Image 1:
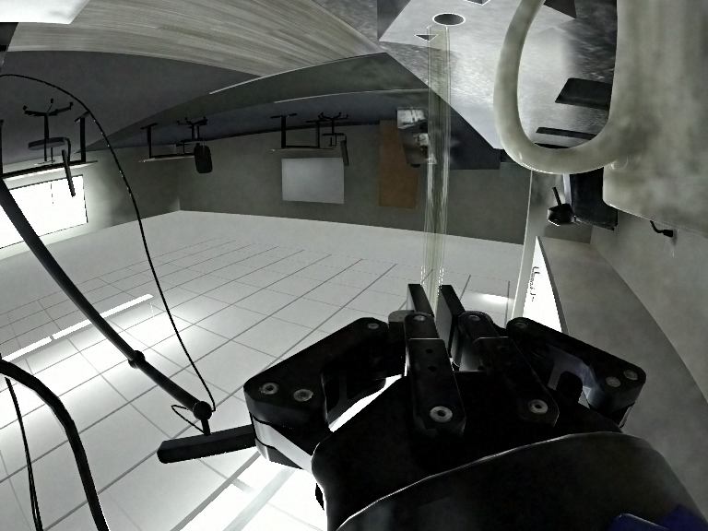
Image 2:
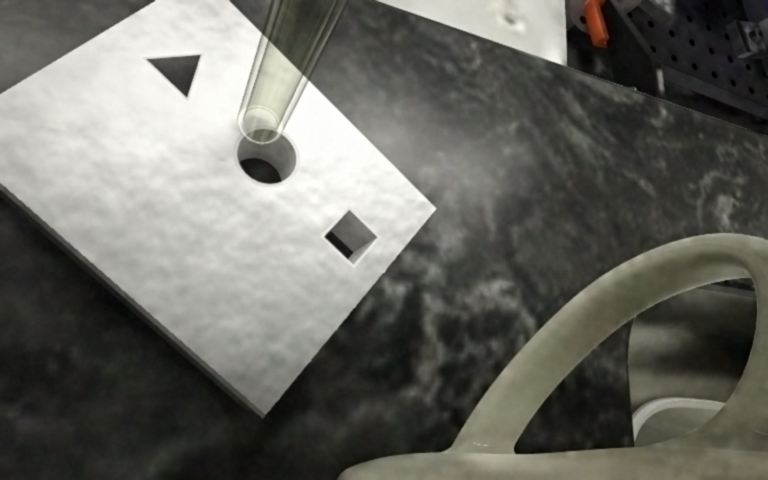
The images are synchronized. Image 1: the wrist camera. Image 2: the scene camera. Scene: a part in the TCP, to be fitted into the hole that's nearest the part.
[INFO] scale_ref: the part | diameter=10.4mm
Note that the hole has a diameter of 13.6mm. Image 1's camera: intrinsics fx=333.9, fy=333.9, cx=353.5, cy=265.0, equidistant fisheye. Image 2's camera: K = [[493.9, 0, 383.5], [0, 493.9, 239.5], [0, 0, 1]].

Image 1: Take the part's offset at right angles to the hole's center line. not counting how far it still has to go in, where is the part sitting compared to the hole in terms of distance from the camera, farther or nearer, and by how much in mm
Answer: farther, 4.0 mm

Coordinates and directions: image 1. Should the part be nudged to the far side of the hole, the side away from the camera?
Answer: No

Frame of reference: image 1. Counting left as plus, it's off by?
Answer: 5.3 mm

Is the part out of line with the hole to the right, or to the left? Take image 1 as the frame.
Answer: left
